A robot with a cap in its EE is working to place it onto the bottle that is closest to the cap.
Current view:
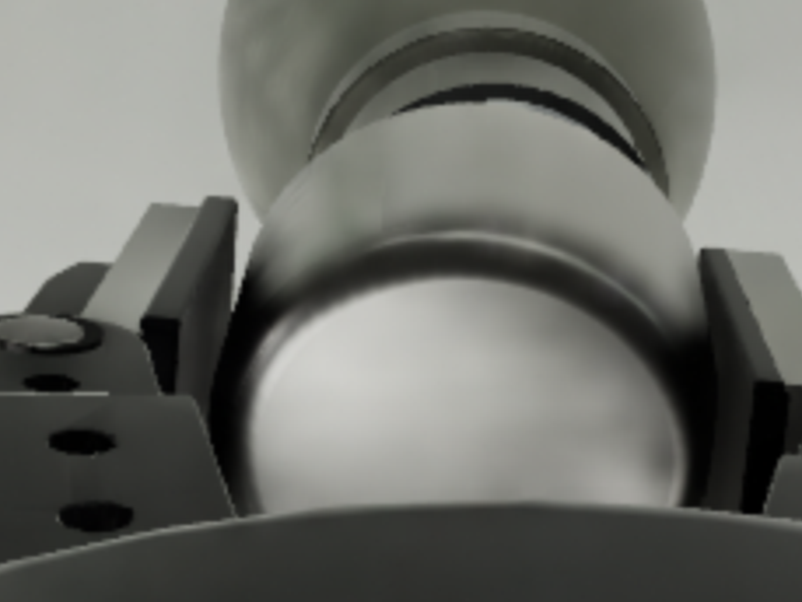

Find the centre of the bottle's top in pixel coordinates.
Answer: (493, 257)

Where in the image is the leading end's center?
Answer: (474, 309)

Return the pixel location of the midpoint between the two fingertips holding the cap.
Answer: (471, 330)

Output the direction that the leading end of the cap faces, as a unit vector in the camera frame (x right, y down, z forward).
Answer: [-0.02, -0.39, 0.92]

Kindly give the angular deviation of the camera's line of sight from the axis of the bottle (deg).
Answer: 15

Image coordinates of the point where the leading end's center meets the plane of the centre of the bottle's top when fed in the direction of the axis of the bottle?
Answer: (471, 280)

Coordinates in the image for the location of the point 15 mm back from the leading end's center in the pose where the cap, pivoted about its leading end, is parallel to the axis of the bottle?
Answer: (478, 362)

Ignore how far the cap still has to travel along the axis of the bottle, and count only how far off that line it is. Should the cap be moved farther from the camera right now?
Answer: No

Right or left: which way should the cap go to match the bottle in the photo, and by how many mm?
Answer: Right, 2.1 mm

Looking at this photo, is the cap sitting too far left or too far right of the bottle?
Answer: It's sitting too far left.

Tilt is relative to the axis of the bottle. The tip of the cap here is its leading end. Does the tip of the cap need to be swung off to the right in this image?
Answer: No.

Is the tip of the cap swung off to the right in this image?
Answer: Yes.

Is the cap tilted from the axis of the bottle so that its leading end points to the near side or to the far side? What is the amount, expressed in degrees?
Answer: 10 deg to the near side

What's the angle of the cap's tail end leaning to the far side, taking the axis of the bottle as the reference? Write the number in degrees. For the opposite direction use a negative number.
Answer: 10

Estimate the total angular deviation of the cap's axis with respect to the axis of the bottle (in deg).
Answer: 11
